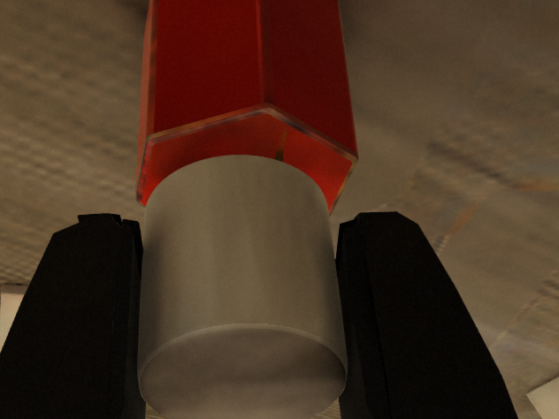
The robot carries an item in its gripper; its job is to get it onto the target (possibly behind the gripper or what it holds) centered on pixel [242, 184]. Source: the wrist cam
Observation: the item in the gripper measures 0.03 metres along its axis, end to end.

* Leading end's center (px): [236, 215]
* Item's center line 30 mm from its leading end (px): [242, 385]
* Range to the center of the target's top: 15.4 cm
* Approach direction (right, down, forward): [-0.01, -0.82, 0.58]
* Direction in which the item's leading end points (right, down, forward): [-0.01, -0.73, 0.68]
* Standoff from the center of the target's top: 12 mm
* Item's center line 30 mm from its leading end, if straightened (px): [240, 398]
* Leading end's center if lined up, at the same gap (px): [244, 243]
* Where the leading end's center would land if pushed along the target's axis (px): [234, 155]
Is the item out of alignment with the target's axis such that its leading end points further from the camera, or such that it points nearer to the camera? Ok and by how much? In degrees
Further, 8°
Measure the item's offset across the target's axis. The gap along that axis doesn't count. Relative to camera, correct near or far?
Far
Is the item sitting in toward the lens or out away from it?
in
